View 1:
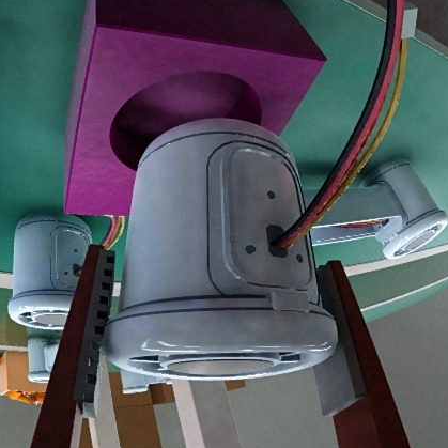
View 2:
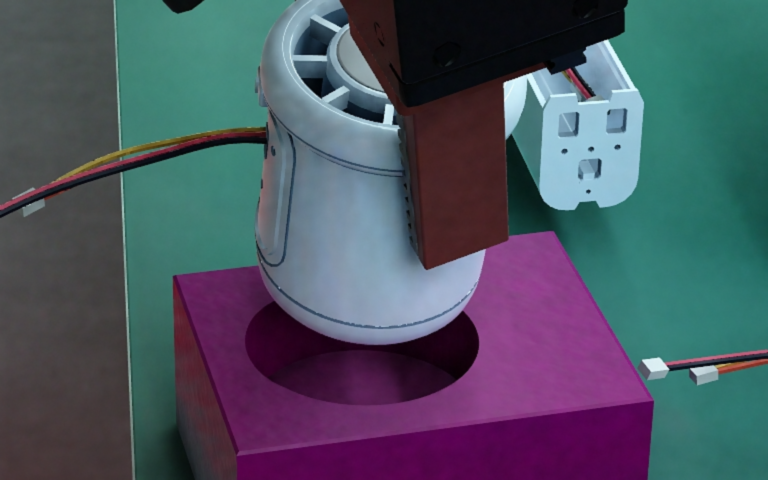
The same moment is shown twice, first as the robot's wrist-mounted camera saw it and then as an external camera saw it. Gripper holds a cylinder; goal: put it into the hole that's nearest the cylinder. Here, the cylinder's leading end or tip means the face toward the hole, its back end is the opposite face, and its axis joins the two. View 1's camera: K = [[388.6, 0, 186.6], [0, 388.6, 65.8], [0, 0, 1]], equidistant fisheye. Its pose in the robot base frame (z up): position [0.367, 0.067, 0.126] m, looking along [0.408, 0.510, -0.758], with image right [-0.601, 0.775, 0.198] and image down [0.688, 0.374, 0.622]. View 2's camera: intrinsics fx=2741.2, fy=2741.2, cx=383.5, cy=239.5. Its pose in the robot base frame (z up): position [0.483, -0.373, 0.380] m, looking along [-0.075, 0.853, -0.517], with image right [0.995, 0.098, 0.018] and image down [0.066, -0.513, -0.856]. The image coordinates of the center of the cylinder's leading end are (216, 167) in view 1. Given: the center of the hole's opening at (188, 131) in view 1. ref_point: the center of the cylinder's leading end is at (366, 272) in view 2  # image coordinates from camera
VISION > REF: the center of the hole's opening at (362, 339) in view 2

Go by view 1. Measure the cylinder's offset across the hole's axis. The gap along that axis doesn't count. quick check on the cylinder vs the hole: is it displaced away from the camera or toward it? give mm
away from the camera, 6.4 mm
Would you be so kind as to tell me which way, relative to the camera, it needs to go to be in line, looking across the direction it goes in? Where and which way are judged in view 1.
Toward the camera
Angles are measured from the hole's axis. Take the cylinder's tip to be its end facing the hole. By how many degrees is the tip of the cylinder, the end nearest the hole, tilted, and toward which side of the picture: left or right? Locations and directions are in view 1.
12° to the right
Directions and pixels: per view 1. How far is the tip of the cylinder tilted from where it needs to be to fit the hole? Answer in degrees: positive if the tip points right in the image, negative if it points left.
+12°
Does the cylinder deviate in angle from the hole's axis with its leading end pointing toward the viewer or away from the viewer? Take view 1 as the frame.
away
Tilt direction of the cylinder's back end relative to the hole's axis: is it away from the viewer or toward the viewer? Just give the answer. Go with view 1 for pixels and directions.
toward
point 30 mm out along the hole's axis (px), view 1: (209, 208)
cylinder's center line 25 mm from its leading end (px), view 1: (218, 235)
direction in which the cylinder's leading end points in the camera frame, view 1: [0.03, -0.60, 0.80]
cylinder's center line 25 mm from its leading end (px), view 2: (377, 190)
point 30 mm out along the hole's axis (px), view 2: (364, 225)
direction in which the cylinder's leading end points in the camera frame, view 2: [-0.10, 0.72, 0.68]
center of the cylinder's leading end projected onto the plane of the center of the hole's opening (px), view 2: (365, 319)
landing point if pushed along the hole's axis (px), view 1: (207, 138)
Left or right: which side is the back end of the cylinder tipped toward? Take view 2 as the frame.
Right
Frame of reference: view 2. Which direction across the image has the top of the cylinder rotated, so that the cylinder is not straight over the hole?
Right
